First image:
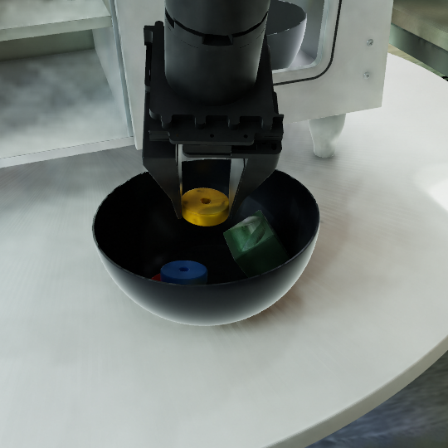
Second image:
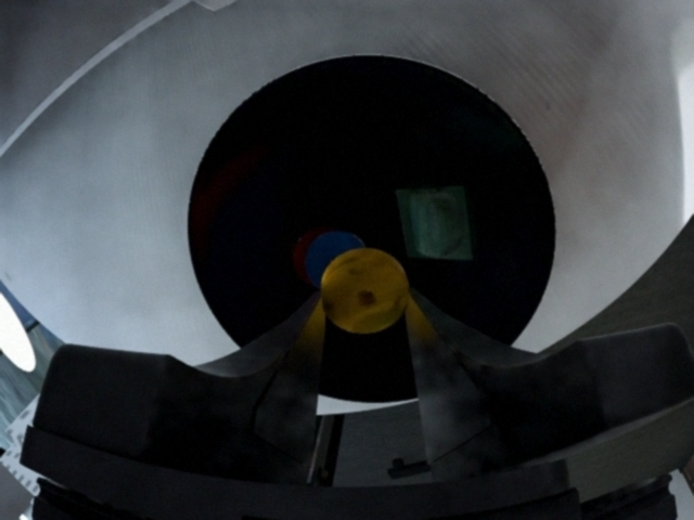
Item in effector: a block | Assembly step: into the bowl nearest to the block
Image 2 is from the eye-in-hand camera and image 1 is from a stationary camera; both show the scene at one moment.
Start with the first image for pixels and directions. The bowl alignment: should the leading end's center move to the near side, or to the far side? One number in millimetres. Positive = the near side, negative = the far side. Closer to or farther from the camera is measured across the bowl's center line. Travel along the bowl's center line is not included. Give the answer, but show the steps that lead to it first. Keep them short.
The first image: leading end at [204, 212], bowl at [205, 212]
The second image: leading end at [364, 285], bowl at [365, 263]
Let g be the gap along the axis, d the offset away from the first image's camera, and s the offset to the right in the first image
s ≈ -0.6 mm
In the first image it looks -0.1 mm out along the axis: 0.84 g + 0.55 d = -0.1
In the second image it looks 9.7 mm out along the axis: 0.41 g - 0.9 d - 0.16 s = 9.7
Solving: g = 5.3 mm, d = -8.3 mm
=> -8.3

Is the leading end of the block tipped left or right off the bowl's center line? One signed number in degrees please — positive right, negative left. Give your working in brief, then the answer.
Leading end at [204, 212]
10 mm back along its center line: [205, 201]
If it were straight, that would be at [203, 200]
The difference has a component of 1.7 px right
At about 1.36 px/mm, that's 1.7 / 1.36 = 1.2 mm
Its back end leans asin(1.2 / 10) = 7° that way, so its leading end points left
=> -7
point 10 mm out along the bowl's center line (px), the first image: [204, 200]
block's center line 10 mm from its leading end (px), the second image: [365, 298]
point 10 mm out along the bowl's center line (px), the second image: [364, 273]
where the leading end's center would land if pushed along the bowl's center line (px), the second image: [365, 280]
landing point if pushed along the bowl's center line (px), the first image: [205, 218]
